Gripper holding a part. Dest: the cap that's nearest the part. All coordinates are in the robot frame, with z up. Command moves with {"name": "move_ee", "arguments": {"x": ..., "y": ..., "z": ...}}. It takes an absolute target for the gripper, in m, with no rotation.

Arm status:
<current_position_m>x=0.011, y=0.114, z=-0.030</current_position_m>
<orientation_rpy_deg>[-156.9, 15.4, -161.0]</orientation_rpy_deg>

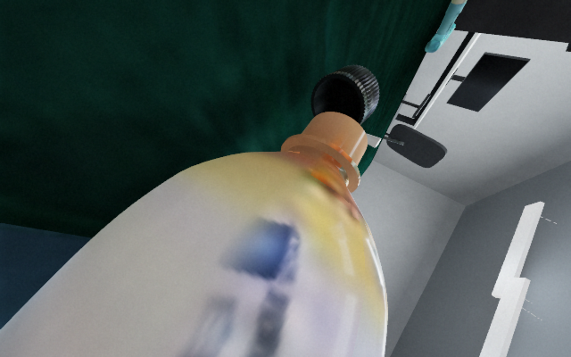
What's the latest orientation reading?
[-156.9, 15.4, -161.0]

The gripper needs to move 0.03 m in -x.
{"name": "move_ee", "arguments": {"x": -0.019, "y": 0.114, "z": -0.030}}
